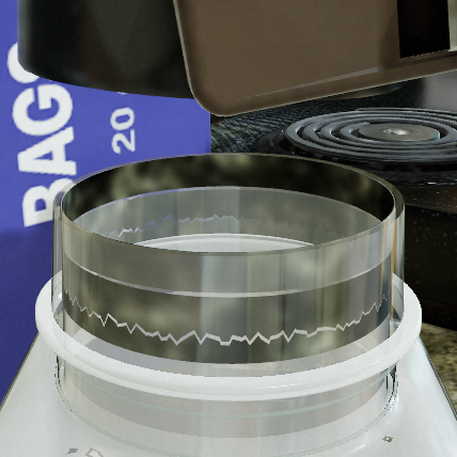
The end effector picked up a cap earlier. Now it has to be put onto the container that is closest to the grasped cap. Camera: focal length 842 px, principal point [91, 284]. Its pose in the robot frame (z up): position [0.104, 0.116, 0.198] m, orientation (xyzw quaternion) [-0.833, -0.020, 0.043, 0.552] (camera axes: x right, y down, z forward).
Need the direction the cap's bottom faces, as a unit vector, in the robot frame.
[-0.08, -0.02, -1.00]
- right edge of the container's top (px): [404, 193]

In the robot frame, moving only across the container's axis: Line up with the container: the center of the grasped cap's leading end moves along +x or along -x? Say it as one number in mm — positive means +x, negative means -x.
1.9
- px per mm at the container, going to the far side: 2.1
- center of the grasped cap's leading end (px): [207, 68]
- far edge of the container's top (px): [222, 151]

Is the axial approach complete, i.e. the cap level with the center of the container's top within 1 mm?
no

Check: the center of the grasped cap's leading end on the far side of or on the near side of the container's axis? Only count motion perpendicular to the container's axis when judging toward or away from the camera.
far side

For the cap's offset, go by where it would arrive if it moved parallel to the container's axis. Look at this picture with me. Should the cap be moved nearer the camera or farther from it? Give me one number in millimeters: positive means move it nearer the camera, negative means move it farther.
+8.8 mm
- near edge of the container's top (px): [225, 257]
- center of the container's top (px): [223, 194]

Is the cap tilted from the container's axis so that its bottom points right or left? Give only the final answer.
left

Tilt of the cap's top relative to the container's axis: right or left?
right
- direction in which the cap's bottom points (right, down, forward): [-0.03, 0.93, 0.38]

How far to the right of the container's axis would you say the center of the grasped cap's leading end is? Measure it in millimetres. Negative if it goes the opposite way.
-2.4

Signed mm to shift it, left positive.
-2.4 mm
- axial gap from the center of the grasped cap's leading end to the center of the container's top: 16.3 mm

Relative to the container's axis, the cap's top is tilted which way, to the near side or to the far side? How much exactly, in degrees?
far side, 1°

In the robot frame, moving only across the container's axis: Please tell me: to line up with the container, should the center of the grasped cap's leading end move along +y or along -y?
-y
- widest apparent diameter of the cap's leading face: 390 px
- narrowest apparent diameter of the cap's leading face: 53 px

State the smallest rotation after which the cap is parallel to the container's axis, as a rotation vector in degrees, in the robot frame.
[1, -4, 0]
